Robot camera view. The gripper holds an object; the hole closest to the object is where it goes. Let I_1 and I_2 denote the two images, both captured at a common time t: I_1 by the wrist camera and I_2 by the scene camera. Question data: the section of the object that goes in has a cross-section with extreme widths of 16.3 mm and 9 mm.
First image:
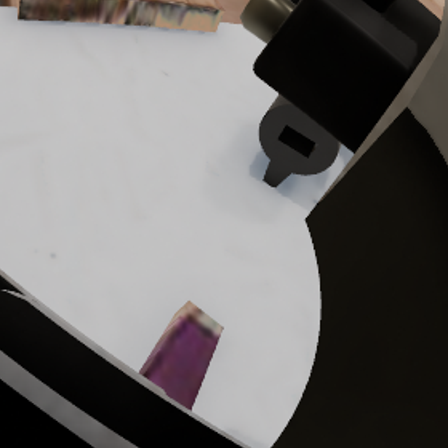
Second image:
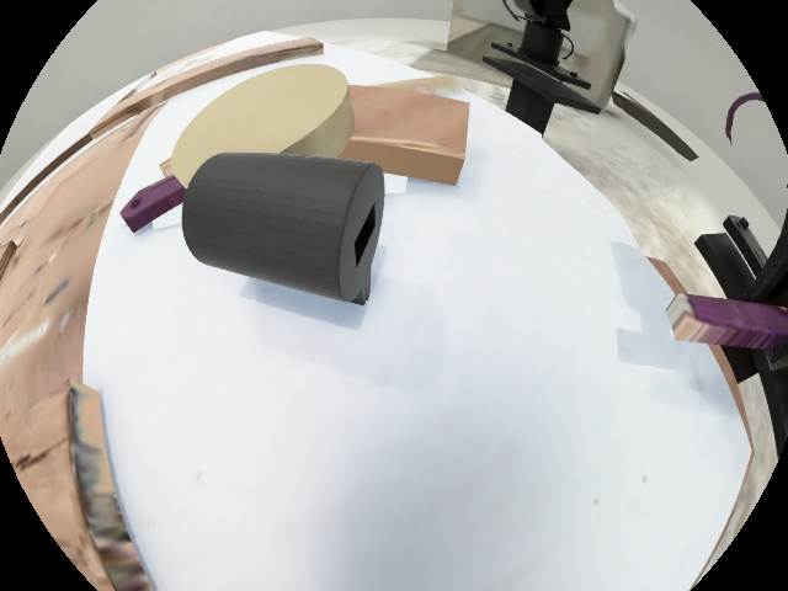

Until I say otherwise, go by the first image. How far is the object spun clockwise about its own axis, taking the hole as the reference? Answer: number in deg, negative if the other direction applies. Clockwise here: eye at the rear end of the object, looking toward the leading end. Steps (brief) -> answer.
Across its leading end, its midline runs from (181, 306) to (216, 332)
Matched to the hole, that would run from (180, 308) to (218, 330)
So it's rolled about 8° clockwise
Answer: 8
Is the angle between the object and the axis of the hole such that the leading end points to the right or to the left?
left
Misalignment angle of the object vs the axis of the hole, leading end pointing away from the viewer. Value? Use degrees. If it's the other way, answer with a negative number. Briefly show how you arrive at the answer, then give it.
If it were straight, the object would be seen about 61° from end-on
It's seen about 49° from end-on
Its rear end leans 61 - 49 = 12° toward the viewer, so its leading end points away from the viewer
Answer: 12
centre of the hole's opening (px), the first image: (297, 141)
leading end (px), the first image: (199, 319)
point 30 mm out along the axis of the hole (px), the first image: (277, 180)
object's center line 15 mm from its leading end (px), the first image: (182, 353)
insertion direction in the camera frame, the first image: [0.42, -0.59, 0.69]
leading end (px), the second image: (676, 316)
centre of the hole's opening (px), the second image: (365, 233)
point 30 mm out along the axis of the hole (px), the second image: (473, 258)
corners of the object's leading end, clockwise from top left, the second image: (675, 292), (689, 323), (675, 340), (664, 309)
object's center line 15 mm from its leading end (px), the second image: (701, 319)
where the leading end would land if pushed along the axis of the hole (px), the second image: (364, 227)
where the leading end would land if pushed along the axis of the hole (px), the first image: (299, 136)
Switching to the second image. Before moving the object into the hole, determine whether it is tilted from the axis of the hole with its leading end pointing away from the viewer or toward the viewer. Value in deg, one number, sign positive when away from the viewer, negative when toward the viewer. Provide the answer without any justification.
8
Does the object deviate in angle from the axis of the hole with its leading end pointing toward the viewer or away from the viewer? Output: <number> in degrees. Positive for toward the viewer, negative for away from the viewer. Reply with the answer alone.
-8
